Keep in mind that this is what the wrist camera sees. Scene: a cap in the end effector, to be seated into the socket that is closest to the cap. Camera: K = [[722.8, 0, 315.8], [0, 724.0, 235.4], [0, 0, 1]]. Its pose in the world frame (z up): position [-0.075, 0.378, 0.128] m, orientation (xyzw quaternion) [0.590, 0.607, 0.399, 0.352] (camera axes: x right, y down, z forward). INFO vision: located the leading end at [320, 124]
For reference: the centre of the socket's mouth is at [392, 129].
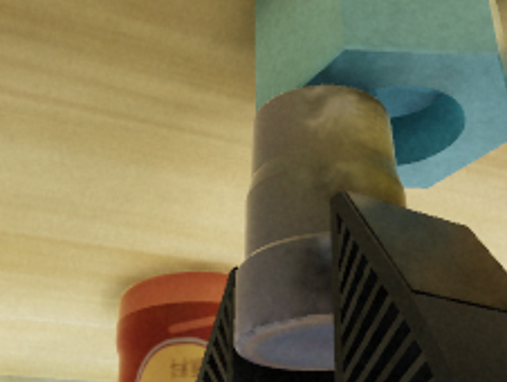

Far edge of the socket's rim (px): [392, 166]
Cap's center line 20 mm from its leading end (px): [326, 218]
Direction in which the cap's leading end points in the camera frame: [-0.05, -0.91, 0.41]
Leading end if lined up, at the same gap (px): [393, 132]
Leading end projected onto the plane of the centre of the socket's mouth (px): [320, 122]
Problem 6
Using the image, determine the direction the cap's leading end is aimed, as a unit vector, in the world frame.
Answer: [-0.02, -0.01, -1.00]
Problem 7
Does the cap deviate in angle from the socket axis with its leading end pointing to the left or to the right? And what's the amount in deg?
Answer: 0°
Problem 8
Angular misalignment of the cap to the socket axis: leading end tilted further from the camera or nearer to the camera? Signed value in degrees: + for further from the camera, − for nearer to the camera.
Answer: -1
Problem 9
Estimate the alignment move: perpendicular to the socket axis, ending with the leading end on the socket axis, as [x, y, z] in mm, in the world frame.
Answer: [2.8, 14.6, 0.0]
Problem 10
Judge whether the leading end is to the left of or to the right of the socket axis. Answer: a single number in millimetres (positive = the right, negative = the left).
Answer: -14
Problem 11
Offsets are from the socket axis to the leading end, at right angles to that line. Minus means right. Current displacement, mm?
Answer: 14 mm
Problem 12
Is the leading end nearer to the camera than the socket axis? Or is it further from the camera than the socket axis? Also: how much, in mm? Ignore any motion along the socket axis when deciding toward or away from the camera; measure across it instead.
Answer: 5 mm nearer
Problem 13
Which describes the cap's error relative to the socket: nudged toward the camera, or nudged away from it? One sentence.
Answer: It's nudged toward the camera.
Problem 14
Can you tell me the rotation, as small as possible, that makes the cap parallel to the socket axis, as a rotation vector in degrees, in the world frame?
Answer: [0, -1, 0]
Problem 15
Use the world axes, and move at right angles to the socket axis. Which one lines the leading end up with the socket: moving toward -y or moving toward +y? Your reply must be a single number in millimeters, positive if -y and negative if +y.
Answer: -15
